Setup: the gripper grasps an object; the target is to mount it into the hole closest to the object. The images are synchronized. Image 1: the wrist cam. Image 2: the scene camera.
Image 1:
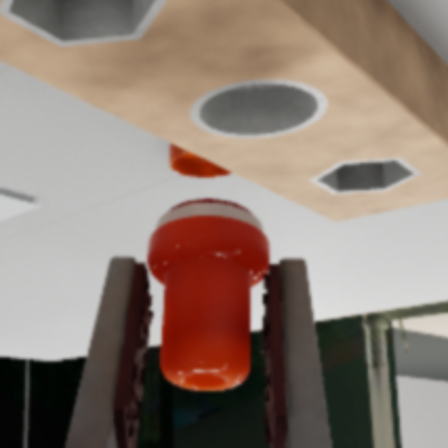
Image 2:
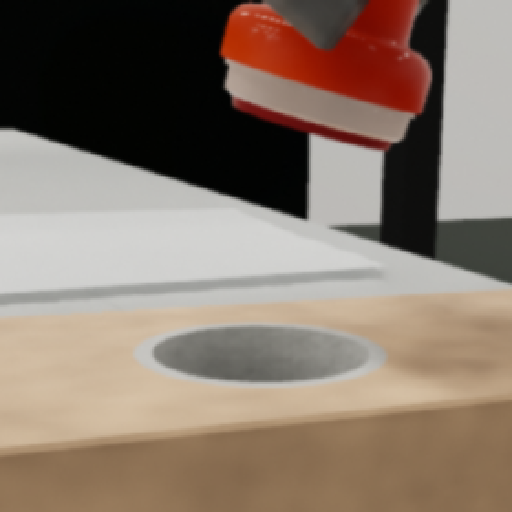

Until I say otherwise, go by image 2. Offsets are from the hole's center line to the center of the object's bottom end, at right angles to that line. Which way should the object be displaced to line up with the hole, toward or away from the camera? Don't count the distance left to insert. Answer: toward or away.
toward
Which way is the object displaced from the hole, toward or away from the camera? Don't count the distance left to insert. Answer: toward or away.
away
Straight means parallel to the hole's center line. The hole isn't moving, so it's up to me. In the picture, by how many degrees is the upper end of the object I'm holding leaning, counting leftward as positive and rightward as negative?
-13°
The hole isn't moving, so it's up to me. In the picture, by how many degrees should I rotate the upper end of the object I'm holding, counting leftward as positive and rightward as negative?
13°
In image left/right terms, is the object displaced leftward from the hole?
No
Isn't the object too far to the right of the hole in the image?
Yes
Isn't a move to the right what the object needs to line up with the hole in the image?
No
